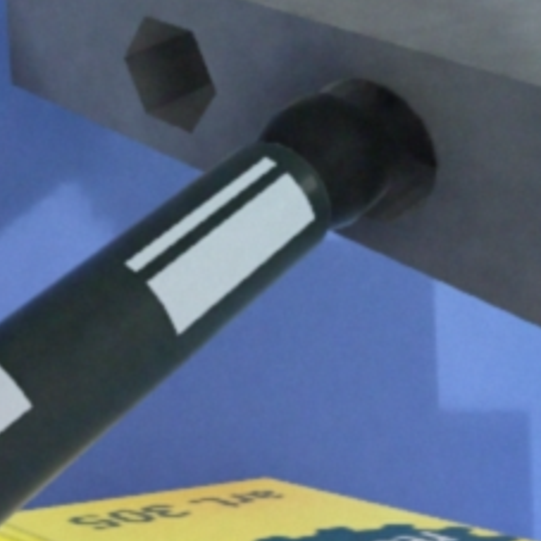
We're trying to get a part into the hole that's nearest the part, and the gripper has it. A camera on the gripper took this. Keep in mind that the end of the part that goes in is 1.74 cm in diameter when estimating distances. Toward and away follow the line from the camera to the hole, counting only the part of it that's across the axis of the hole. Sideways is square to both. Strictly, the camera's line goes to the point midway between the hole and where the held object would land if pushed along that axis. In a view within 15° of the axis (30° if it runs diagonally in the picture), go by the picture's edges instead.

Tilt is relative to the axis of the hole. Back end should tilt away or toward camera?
toward
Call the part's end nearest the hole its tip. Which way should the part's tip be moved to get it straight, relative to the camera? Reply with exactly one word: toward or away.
away
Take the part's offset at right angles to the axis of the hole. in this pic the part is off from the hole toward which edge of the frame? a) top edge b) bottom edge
a
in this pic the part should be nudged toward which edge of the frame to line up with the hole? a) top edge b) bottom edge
b
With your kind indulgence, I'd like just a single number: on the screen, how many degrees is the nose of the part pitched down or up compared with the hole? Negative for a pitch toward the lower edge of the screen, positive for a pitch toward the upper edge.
+5.6°
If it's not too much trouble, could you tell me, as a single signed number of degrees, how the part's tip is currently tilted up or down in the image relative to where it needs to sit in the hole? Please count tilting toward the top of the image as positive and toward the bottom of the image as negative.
+5.6°
